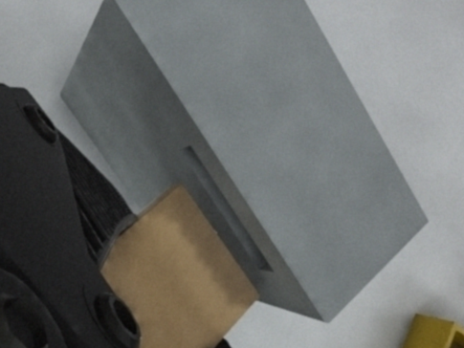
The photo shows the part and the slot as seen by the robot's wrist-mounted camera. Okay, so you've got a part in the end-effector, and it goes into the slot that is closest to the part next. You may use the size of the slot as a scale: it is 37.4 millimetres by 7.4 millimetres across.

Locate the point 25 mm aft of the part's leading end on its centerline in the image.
[146, 310]

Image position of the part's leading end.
[216, 241]

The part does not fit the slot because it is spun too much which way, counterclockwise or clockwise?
clockwise

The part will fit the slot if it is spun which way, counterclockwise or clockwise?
counterclockwise

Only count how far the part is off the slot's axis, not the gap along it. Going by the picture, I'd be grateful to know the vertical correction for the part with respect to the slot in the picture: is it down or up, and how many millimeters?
Up, 4.1 mm

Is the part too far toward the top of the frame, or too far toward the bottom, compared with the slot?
Too far toward the bottom

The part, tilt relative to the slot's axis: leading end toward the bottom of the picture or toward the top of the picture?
up

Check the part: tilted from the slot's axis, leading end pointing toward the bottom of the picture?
no

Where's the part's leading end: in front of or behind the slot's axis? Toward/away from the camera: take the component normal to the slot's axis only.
behind

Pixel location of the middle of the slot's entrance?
[226, 211]

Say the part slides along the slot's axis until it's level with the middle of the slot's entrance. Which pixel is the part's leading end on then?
[231, 229]

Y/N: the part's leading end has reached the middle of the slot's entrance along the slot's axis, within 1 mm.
no

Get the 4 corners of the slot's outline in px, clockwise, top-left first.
[178, 149], [190, 145], [274, 272], [258, 269]

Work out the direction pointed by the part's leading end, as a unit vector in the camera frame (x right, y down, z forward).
[0.68, -0.61, 0.41]

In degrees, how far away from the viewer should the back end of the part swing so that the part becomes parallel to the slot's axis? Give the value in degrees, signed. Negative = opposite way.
7

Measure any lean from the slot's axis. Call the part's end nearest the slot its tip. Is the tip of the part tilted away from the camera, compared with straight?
Yes
